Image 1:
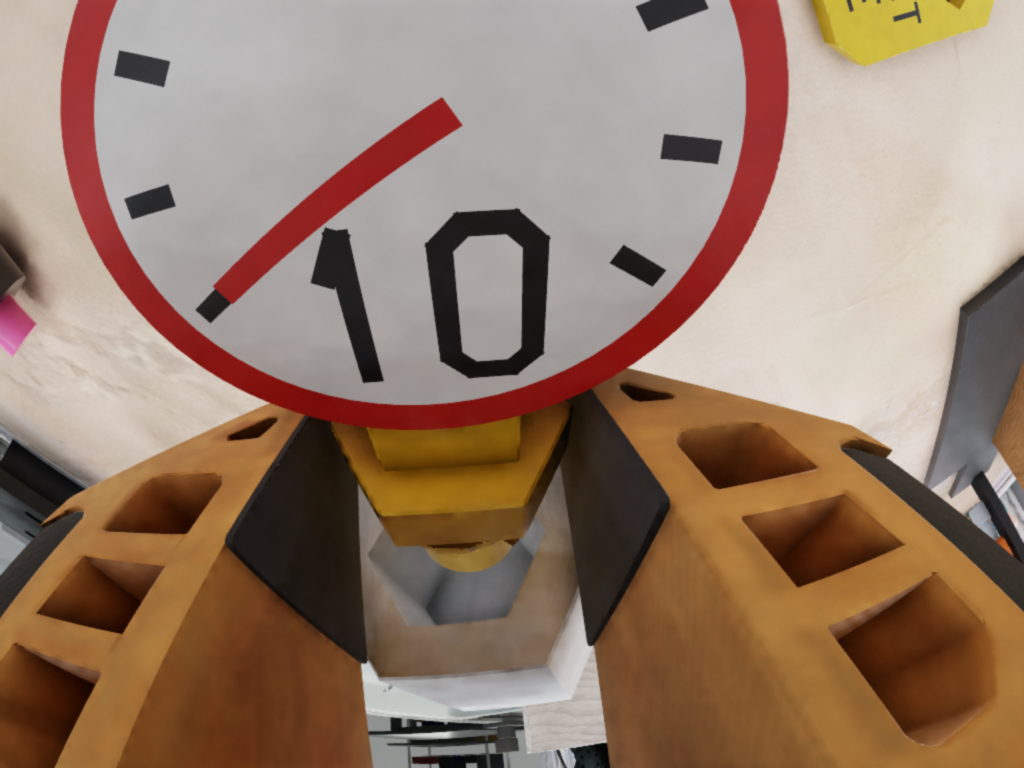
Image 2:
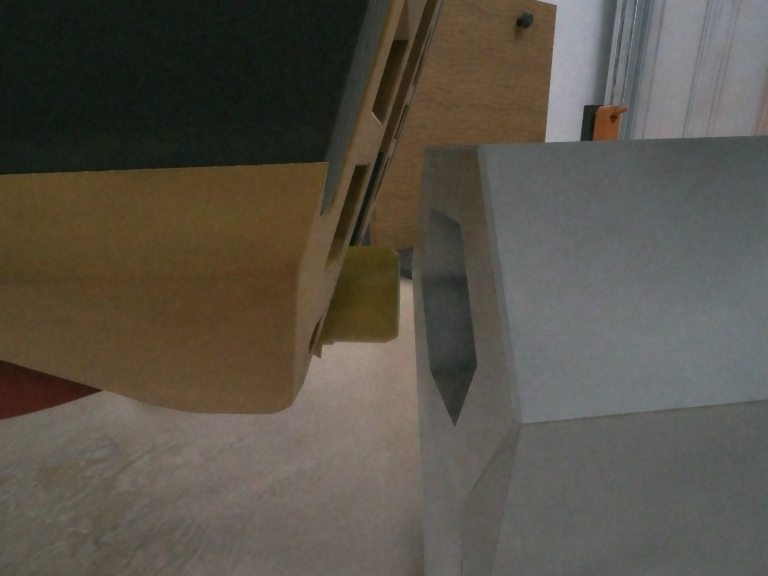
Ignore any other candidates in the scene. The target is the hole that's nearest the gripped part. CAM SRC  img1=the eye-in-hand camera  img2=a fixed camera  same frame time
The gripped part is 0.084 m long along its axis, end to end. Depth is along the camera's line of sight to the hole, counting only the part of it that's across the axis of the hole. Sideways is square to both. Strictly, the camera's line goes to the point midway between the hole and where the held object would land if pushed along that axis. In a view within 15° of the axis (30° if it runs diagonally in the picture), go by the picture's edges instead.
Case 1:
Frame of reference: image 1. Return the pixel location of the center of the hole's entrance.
[452, 544]
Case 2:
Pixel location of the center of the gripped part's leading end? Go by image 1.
[469, 533]
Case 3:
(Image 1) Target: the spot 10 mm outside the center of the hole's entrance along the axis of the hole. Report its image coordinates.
[434, 517]
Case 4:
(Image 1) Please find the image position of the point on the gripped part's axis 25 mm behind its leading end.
[452, 437]
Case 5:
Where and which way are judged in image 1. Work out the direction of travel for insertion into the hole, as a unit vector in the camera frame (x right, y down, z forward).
[0.18, 0.70, 0.69]
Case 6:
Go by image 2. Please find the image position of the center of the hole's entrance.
[442, 311]
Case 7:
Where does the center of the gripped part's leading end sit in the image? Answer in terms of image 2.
[399, 295]
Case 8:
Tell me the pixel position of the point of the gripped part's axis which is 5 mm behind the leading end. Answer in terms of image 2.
[367, 294]
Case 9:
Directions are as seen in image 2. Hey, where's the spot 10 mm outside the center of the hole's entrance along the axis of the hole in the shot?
[374, 316]
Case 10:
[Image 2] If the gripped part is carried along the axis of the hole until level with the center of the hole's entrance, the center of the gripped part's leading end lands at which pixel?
[435, 292]
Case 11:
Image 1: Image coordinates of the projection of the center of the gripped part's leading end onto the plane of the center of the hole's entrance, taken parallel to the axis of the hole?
[477, 548]
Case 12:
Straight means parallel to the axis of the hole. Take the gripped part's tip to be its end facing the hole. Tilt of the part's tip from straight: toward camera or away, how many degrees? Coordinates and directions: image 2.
Toward, 9°
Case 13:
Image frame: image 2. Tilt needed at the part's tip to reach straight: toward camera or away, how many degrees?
Away, 9°
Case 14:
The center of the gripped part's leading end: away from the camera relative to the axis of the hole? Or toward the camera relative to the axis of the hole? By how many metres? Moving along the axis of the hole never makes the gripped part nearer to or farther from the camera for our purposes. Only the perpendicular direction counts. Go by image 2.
0.0036 m away
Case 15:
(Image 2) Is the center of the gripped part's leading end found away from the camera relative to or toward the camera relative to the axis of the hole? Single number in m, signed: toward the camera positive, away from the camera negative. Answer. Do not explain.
-0.0036
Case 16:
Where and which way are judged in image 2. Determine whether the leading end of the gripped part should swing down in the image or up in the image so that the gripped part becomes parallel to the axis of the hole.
up
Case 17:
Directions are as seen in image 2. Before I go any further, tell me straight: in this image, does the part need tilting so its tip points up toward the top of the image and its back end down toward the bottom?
Yes
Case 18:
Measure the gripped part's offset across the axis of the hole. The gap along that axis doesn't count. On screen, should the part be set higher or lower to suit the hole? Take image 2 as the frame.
lower
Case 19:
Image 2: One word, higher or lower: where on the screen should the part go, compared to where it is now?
lower
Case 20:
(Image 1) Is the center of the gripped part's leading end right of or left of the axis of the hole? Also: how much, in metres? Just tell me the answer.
0.0033 m right
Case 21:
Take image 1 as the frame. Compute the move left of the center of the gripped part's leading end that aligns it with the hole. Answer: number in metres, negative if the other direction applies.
0.0033
